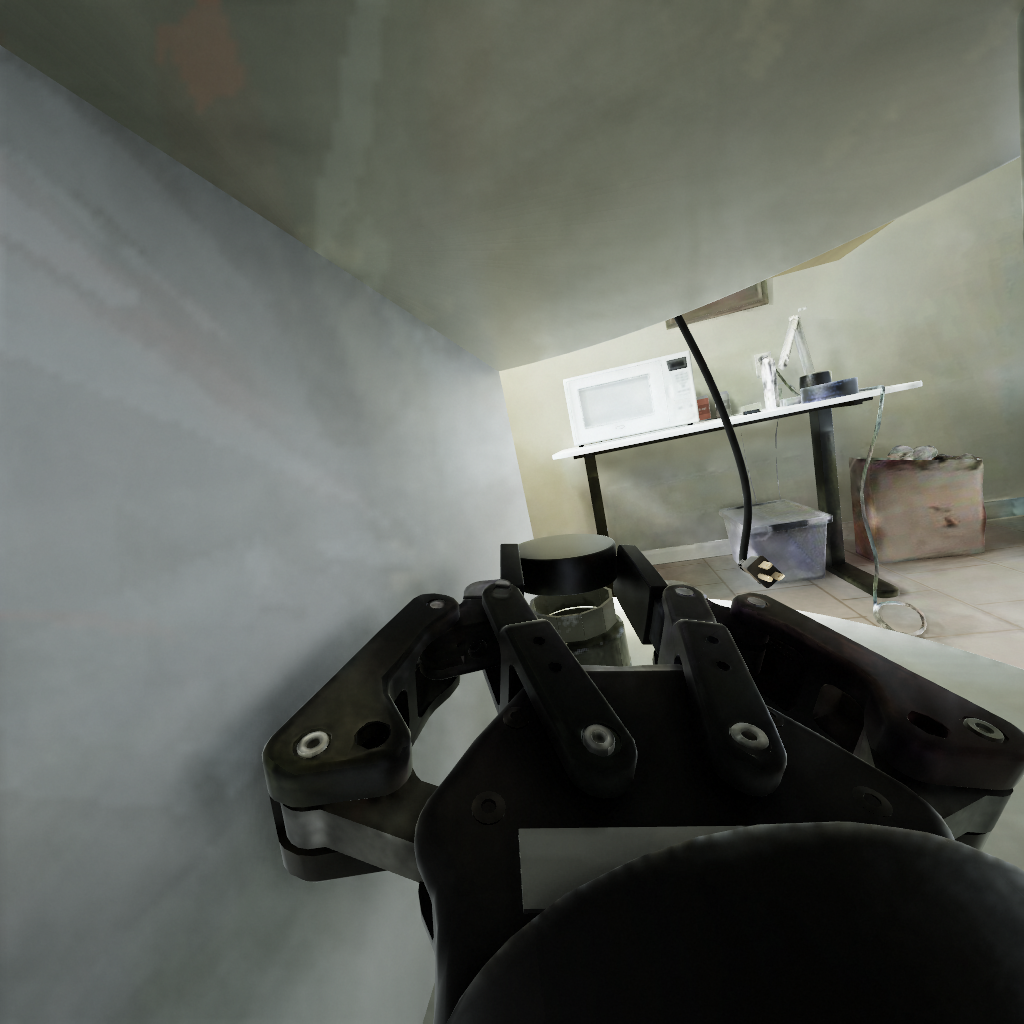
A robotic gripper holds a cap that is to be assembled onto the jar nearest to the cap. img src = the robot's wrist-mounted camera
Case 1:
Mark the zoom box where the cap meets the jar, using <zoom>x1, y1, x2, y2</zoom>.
<zoom>480, 530, 650, 700</zoom>
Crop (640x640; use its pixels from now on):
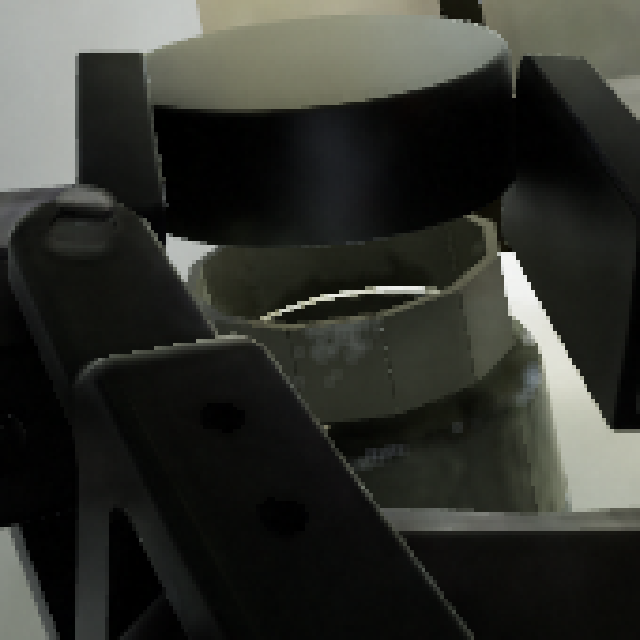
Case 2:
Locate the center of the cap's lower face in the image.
(318, 181)
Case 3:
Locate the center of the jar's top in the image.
(338, 259)
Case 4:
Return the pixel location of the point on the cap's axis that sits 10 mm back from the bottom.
(308, 95)
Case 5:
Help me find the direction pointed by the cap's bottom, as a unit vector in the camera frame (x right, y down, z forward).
[0.13, 0.98, 0.14]
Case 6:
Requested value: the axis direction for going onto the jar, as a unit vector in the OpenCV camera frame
[0.20, 0.97, 0.14]
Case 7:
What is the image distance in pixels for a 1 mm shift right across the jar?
8.4
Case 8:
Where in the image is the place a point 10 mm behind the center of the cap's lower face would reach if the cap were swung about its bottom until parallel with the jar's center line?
(301, 96)
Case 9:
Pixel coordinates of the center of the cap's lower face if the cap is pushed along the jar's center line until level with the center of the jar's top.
(339, 291)
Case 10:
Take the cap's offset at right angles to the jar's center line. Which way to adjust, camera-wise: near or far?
Far.
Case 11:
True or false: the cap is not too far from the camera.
True
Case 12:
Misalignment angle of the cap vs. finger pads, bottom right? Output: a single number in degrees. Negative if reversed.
8
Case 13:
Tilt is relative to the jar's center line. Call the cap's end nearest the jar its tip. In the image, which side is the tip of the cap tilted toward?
Left
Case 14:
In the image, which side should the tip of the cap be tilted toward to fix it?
Right
